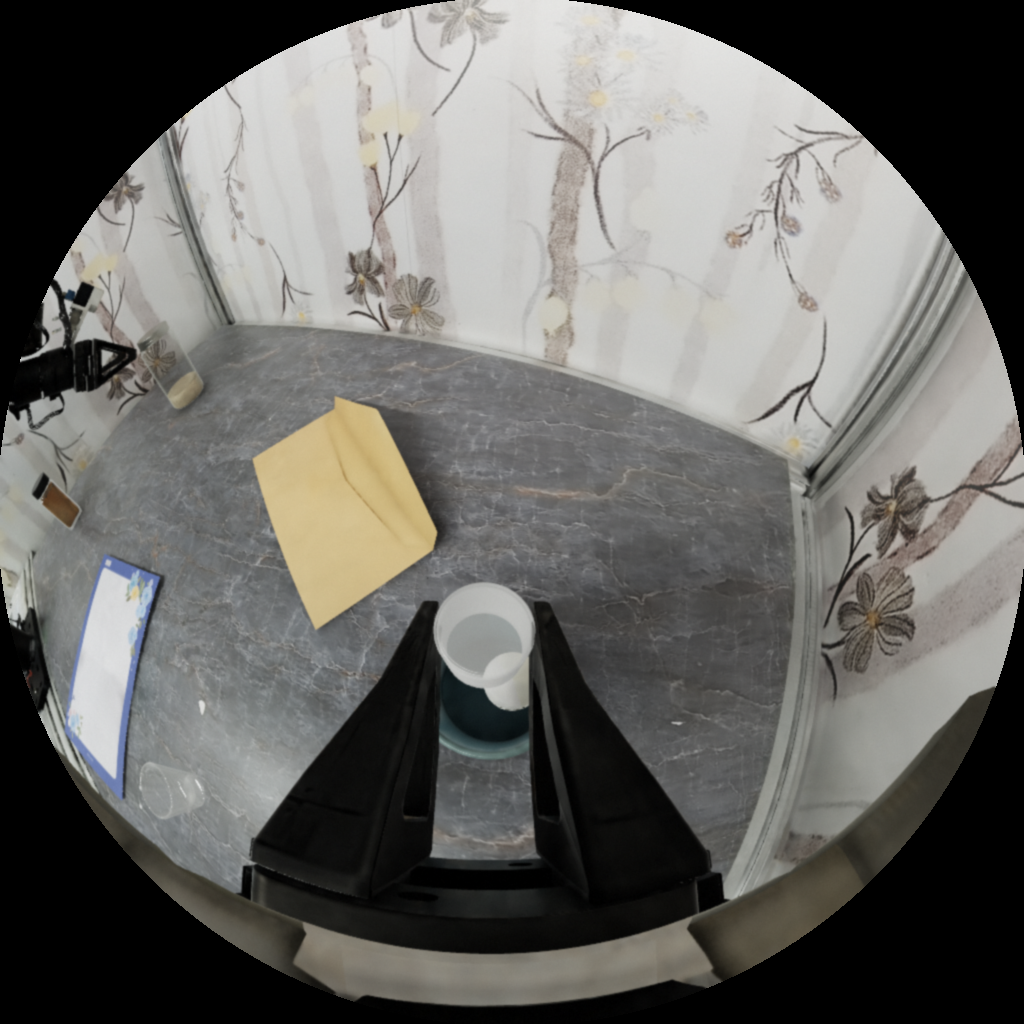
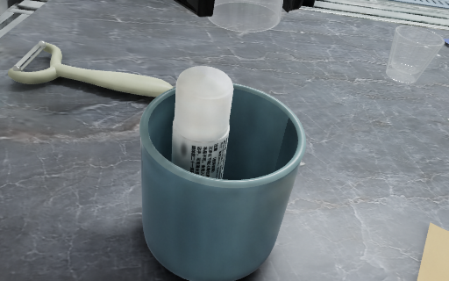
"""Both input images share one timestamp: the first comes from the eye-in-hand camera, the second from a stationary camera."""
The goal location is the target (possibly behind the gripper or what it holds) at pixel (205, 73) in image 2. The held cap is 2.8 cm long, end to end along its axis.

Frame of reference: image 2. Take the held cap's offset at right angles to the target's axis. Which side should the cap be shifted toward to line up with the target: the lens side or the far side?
the far side
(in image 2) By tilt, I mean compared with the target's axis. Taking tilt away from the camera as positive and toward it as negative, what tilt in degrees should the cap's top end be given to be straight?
+2°
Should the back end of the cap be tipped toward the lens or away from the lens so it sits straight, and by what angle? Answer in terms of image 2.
Away from the lens, 2°
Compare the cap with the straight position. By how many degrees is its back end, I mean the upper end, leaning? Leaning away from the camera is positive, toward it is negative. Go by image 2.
-2°
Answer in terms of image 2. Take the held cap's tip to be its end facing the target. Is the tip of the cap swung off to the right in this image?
Yes.
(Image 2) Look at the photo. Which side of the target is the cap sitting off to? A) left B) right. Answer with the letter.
B
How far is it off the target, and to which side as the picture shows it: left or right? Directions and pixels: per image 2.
11.6 mm to the right
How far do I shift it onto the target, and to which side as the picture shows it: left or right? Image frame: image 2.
11.6 mm to the left
